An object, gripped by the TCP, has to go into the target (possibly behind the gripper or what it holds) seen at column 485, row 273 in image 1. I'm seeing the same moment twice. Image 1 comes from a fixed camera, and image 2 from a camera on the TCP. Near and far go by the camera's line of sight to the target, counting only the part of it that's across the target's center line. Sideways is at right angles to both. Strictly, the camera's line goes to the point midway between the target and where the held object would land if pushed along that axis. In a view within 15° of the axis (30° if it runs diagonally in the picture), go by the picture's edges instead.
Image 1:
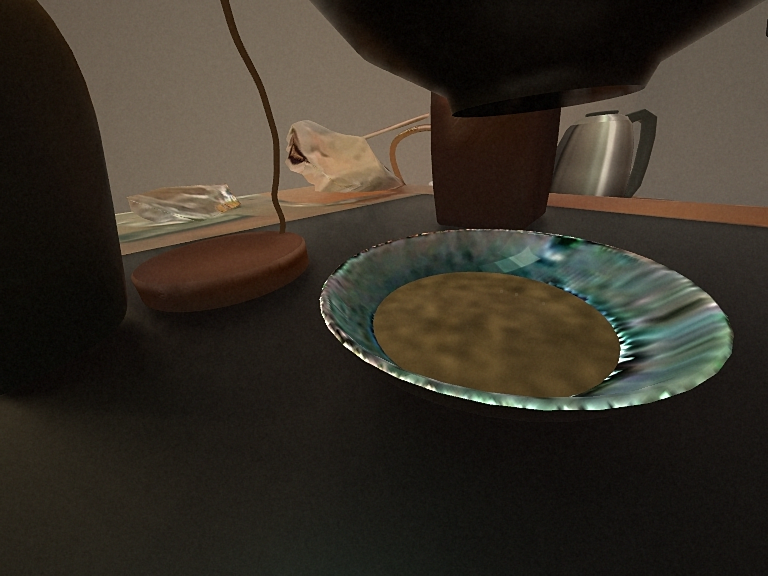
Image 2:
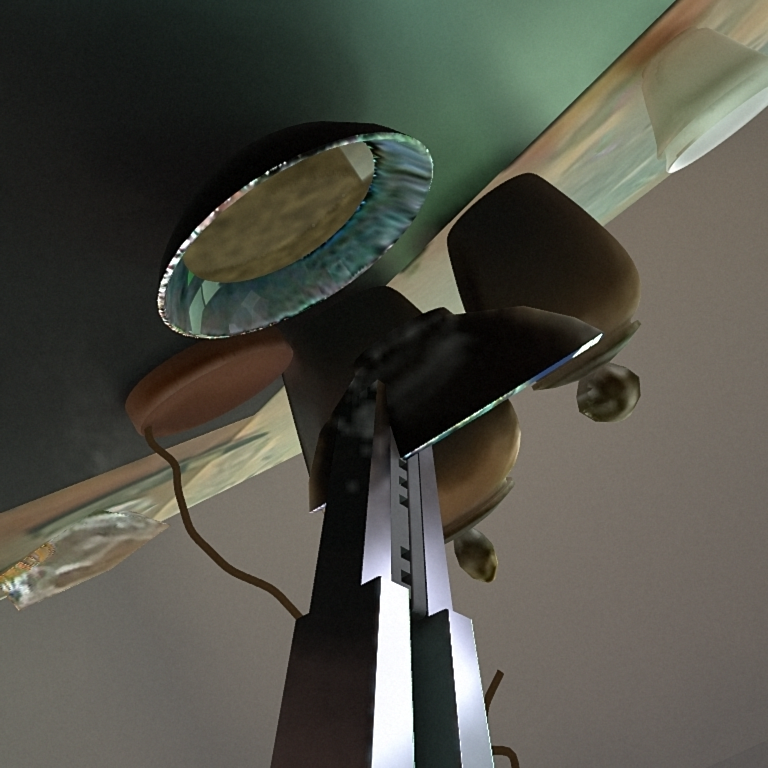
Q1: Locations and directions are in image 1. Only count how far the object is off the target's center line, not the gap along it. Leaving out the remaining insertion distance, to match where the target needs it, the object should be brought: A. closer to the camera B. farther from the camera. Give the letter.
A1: B

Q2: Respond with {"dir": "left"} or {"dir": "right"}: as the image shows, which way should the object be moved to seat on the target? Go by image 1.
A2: {"dir": "left"}

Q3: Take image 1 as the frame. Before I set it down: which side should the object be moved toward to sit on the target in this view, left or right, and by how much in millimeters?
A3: Left, 6.4 millimeters
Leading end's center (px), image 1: [536, 104]
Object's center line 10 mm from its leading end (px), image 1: [545, 31]
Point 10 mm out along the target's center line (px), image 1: [489, 235]
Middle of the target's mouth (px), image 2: [306, 252]
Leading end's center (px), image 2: [399, 338]
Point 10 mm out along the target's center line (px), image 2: [324, 281]
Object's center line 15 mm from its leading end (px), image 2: [429, 386]
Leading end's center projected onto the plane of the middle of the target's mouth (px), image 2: [330, 230]
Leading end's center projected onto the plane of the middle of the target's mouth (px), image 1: [512, 287]
